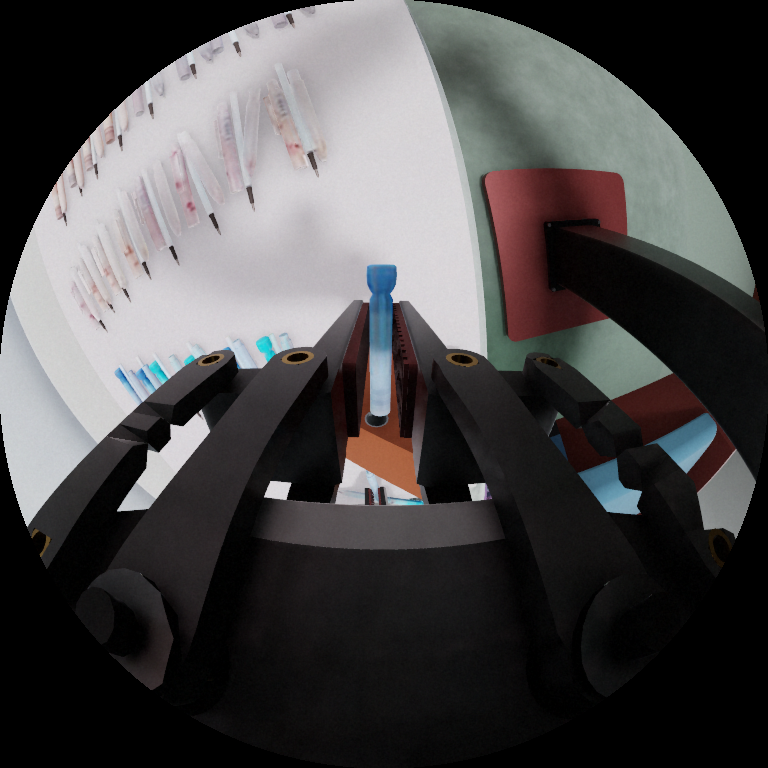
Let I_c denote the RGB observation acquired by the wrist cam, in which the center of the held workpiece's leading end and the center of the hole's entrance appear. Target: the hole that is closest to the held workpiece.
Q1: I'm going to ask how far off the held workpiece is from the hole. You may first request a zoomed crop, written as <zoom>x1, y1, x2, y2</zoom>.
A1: <zoom>310, 340, 450, 480</zoom>
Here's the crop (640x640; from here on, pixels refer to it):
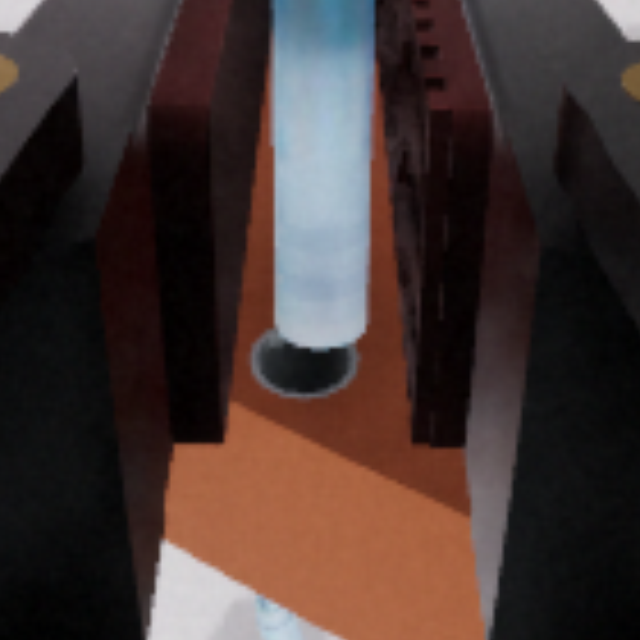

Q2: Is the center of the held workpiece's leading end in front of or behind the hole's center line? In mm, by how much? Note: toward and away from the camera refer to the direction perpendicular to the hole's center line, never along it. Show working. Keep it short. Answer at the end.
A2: Leading end at (321, 324), hole at (304, 359)
Gap along the axis ≈ 9.5 mm
Pushed straight in, it lands at (320, 380)
Its miss has a component of 20.9 px toward the viewer
Scale that way ≈ 5.76 px/mm
Offset = 20.9 / 5.76 = 3.6 mm
Final answer: 3.6 mm in front

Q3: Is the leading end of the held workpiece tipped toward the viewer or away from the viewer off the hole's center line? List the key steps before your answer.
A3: If it were straight, the held workpiece would be seen about 46° from end-on
It's seen about 58° from end-on
Its tail end leans 58 - 46 = 12° away from the viewer, so its leading end points toward the viewer
Final answer: toward

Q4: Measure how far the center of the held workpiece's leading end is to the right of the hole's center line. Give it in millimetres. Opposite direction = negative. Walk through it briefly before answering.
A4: Leading end at (321, 324), hole at (304, 359)
Gap along the axis ≈ 9.5 mm
Pushed straight in, it lands at (320, 380)
Its miss has a component of 16.1 px to the right
Scale that way ≈ 8.07 px/mm
Offset = 16.1 / 8.07 = 2.0 mm
Final answer: 2.0
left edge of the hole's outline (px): (256, 358)
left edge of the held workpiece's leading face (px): (275, 324)
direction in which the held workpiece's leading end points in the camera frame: [-0.01, 0.90, 0.44]
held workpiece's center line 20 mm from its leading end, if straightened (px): (323, 188)
